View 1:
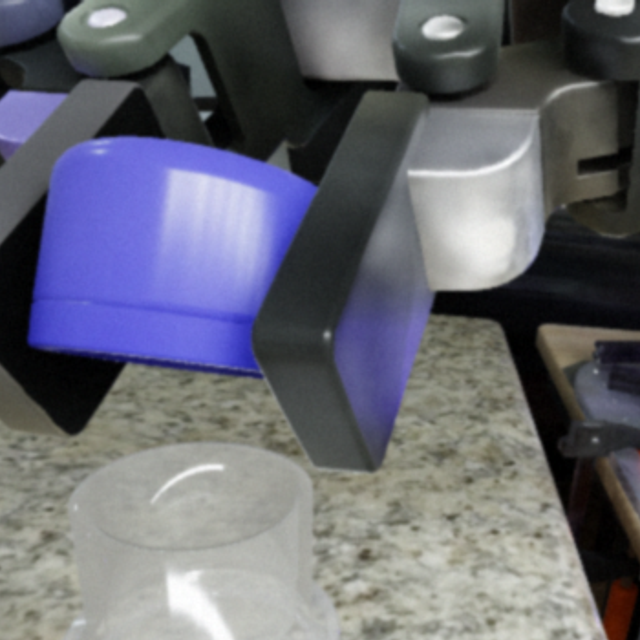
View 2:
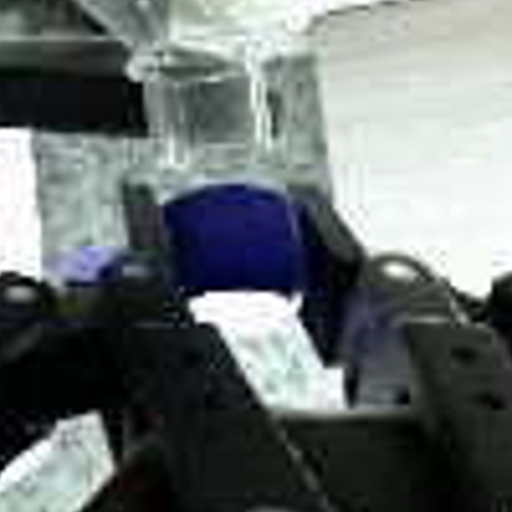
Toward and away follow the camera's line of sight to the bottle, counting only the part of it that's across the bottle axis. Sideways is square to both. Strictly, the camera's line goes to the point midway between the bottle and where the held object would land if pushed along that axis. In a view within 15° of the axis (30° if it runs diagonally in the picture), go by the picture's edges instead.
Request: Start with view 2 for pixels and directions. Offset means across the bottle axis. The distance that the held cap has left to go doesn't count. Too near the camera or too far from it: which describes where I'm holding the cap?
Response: Too near the camera.

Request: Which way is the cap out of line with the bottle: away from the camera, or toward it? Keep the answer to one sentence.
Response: It is out of line toward the camera.

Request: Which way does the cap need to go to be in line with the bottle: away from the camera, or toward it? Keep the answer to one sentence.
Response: It needs to go away from the camera.

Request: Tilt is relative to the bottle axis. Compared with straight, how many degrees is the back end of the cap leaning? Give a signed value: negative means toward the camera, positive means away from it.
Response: -25°
